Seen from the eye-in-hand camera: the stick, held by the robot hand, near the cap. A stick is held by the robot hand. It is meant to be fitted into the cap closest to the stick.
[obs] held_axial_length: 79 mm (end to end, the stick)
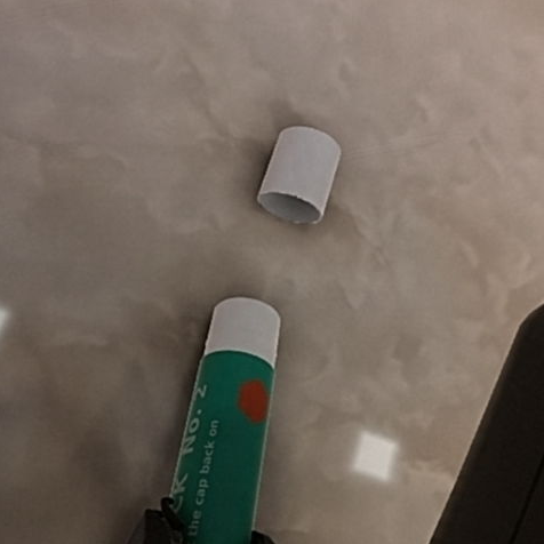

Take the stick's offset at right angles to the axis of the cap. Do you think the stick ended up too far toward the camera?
Yes

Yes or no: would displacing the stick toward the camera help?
No

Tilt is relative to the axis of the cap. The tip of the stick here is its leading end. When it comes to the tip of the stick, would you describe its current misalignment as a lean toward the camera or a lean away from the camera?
Away

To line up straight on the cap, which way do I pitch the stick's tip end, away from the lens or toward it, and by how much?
Toward the lens, 20°

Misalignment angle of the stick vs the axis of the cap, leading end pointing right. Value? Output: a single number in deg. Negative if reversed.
-7
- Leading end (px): (247, 316)
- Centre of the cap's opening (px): (289, 208)
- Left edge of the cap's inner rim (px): (259, 198)
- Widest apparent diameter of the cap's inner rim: 64 px
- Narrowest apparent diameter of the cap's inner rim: 25 px
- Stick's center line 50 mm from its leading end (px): (212, 508)
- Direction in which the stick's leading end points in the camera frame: [0.11, -0.77, 0.63]
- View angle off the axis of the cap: 67°
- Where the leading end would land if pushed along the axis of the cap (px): (284, 203)
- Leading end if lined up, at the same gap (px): (253, 319)
